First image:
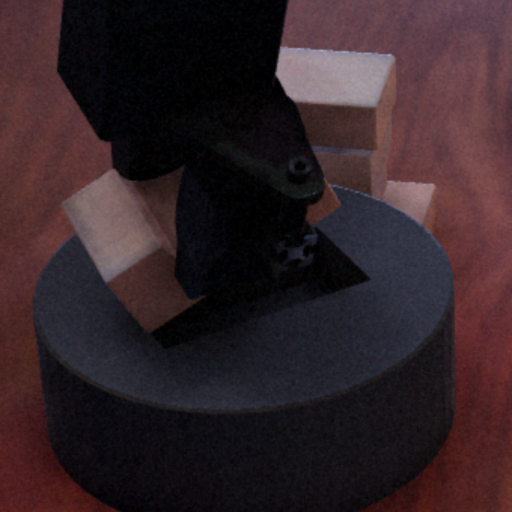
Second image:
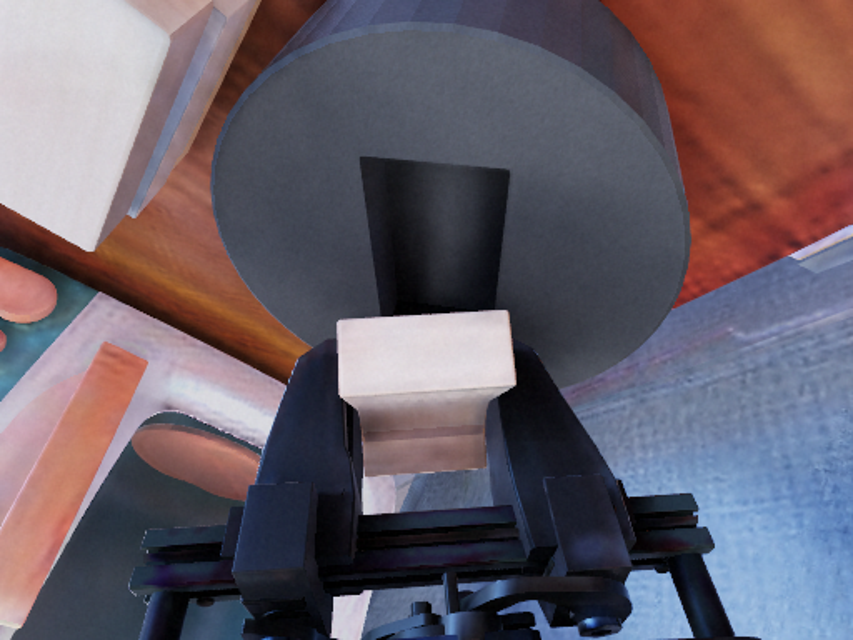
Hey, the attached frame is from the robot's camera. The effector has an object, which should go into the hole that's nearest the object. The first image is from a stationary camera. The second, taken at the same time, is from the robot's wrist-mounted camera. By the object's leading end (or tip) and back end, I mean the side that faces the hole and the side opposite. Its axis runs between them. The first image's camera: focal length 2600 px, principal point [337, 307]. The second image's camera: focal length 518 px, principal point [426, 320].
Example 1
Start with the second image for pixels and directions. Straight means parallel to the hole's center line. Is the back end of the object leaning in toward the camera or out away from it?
away
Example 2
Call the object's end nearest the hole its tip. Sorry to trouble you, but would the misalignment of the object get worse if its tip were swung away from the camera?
No
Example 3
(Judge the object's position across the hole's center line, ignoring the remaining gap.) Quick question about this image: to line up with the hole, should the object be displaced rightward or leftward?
It should be displaced leftward.
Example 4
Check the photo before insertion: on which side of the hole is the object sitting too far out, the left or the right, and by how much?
The right, 1.0 mm
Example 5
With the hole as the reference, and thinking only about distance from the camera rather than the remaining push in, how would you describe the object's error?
Further from the camera than the target
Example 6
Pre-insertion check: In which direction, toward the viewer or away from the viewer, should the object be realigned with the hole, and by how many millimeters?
Toward the viewer, 5.2 mm
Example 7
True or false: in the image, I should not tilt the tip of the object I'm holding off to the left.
True
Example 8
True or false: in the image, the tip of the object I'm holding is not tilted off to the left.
False
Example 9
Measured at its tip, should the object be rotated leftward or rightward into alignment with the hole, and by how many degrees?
Rightward, 18°
